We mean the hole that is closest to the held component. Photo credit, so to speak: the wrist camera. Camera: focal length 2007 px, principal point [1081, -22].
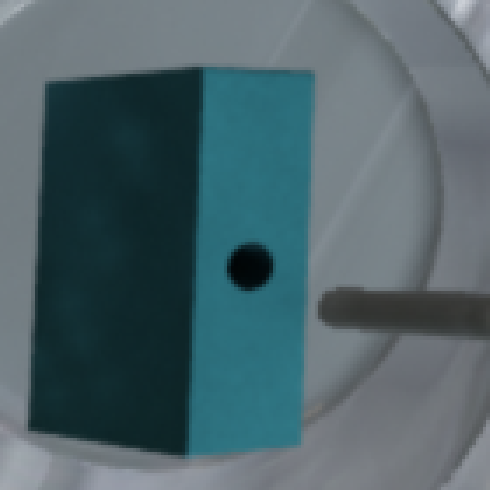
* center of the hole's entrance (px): [250, 266]
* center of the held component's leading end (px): [333, 307]
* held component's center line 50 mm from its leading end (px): [461, 315]
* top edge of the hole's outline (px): [253, 242]
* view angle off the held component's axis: 16°
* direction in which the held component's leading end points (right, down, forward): [-0.59, 0.11, 0.80]
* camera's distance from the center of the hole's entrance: 28.8 cm
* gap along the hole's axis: 1.3 mm
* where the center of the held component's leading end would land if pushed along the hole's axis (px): [328, 307]

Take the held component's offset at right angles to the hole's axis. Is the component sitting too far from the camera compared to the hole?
Yes

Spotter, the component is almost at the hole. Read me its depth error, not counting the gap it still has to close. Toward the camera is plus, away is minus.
-11.5 mm

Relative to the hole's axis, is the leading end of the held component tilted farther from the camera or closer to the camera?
farther

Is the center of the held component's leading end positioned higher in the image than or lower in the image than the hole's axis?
lower

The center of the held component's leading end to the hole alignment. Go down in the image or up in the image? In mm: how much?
up, 4.9 mm
